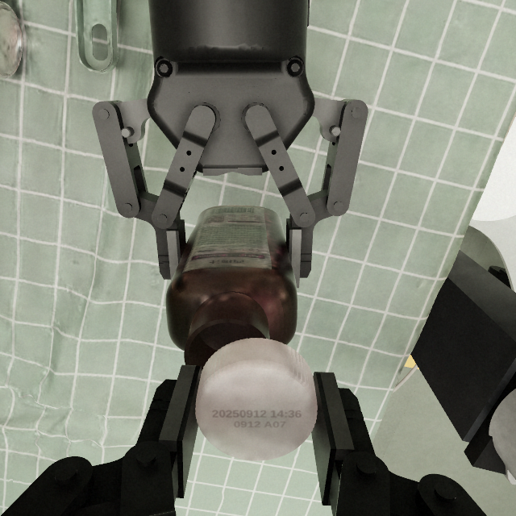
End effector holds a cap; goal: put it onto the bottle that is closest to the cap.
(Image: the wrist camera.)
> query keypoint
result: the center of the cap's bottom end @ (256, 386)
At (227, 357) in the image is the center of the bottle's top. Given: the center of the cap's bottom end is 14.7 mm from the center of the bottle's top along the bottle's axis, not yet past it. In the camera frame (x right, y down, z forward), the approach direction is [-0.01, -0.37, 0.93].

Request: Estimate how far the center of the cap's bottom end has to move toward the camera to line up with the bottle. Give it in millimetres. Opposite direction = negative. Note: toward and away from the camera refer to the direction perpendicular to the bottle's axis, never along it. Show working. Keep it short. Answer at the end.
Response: Leading end at (256, 386), bottle at (227, 357)
Gap along the axis ≈ 14.7 mm
Pushed straight on, it lands at (256, 362)
Its miss has a component of 4.1 px away from the camera
Scale that way ≈ 2.13 px/mm
Offset = 4.1 / 2.13 = 1.9 mm
So: 1.9
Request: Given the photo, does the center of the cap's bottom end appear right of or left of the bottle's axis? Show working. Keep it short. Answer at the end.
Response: Leading end at (256, 386), bottle at (227, 357)
Gap along the axis ≈ 14.7 mm
Pushed straight on, it lands at (256, 362)
Its miss has a component of 28.8 px right
Scale that way ≈ 2.53 px/mm
Offset = 28.8 / 2.53 = 11.4 mm
So: right
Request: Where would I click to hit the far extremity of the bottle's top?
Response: (226, 393)
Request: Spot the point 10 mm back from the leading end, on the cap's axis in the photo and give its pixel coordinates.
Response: (256, 405)
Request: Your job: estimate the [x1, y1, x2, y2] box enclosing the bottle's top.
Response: [184, 318, 271, 392]
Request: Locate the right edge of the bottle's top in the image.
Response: (271, 358)
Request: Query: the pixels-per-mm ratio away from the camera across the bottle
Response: 2.1
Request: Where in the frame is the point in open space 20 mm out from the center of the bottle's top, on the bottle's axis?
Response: (224, 390)
